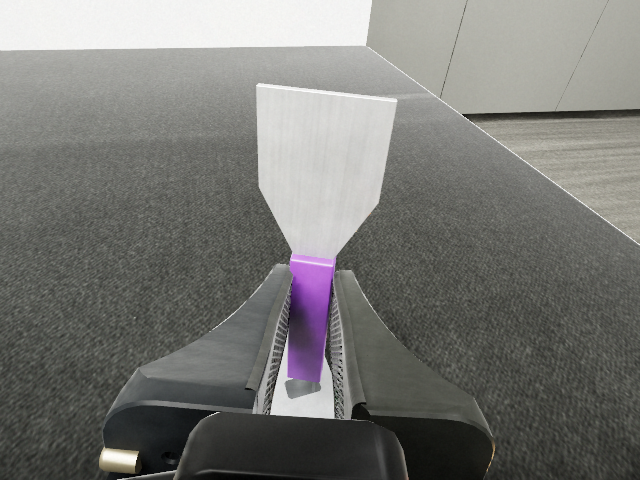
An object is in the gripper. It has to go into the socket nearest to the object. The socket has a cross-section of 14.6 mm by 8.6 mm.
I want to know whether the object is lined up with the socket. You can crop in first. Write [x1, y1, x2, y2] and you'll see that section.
[230, 290, 380, 440]
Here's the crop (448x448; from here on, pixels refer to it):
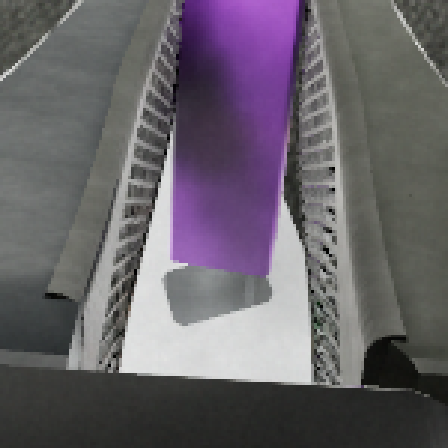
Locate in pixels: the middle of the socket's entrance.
[217, 286]
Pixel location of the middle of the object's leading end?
[223, 248]
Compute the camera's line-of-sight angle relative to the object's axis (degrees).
35 degrees
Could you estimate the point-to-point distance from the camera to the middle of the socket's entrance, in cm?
17.9 cm
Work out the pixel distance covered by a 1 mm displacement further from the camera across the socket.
6.6
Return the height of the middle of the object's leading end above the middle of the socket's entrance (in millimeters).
10.8 mm
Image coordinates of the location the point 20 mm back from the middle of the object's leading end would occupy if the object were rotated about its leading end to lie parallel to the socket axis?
[230, 164]
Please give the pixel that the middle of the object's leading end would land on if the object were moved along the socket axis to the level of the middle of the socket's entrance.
[219, 287]
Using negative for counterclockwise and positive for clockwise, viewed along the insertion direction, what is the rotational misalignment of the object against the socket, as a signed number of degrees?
+27°
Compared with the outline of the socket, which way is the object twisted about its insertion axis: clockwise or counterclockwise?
It's twisted clockwise.
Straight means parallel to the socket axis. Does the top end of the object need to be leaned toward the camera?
Yes
